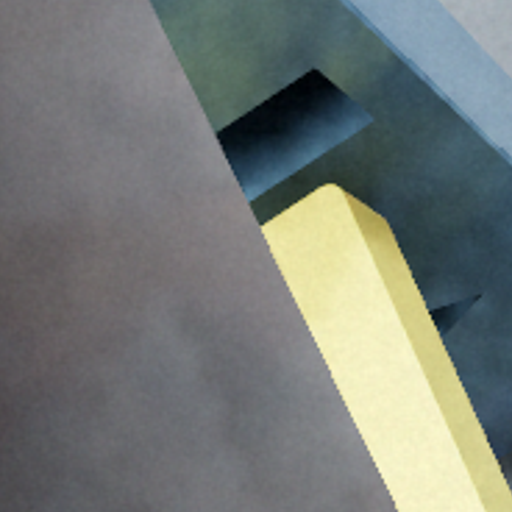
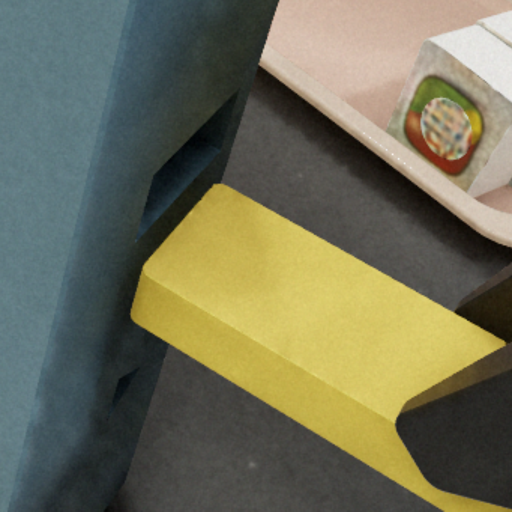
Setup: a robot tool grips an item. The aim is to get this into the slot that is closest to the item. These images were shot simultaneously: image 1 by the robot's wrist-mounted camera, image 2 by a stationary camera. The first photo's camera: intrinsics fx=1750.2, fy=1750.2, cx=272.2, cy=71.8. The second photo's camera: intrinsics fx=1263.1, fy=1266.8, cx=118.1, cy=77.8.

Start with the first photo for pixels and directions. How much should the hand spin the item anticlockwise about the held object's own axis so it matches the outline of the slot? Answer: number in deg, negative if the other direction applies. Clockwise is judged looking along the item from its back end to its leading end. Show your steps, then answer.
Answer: Across its leading end, its midline runs from (160, 319) to (358, 192)
Matched to the slot, that would run from (158, 318) to (360, 193)
So it's rolled about 2° anticlockwise
So: -2
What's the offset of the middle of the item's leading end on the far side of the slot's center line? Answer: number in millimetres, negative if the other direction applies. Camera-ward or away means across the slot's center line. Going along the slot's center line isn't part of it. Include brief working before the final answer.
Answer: The first photo: leading end at (257, 257), slot at (225, 173)
The second photo: leading end at (171, 245), slot at (189, 162)
Let g be the gap along the axis, d the offset away from the first photo's camera, and s the offset to the right in the first photo
s ≈ -0.3 mm
In the first photo it looks 8.9 mm out along the axis: 0.85 g + 0.53 d = 8.9
In the second photo it looks 12.2 mm across the axis (down is positive): 0.93 d - 0.36 s = 12.2
Solving: g = 2.4 mm, d = 13.0 mm
So: 13.0
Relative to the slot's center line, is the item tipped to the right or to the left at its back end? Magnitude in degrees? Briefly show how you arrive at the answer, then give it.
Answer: Leading end at (257, 257)
10 mm back along its center line: (292, 342)
If it were straight, that would be at (293, 340)
The difference has a component of 1.2 px to the left
At about 10.37 px/mm, that's 1.2 / 10.37 = 0.1 mm
Its back end leans asin(0.1 / 10) = 1° that way, so its leading end points to the right
So: 1° left
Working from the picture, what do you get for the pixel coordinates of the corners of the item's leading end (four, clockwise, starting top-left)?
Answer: (133, 307), (335, 176), (380, 208), (186, 331)
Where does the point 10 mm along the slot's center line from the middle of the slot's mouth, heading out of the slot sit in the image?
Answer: (261, 259)
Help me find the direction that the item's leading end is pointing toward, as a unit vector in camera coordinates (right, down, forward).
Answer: [-0.34, -0.76, 0.55]
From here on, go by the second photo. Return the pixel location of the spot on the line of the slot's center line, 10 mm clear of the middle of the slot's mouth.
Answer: (249, 193)
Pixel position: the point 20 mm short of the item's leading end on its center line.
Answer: (289, 313)
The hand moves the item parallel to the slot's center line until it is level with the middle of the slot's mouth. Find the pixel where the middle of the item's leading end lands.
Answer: (157, 237)
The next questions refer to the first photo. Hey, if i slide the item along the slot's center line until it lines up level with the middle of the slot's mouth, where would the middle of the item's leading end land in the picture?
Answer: (249, 238)
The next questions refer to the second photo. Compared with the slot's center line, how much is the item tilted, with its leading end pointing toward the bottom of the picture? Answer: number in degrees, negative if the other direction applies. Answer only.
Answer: -1
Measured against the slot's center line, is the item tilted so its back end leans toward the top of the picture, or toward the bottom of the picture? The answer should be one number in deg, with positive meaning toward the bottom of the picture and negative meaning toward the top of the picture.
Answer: 1
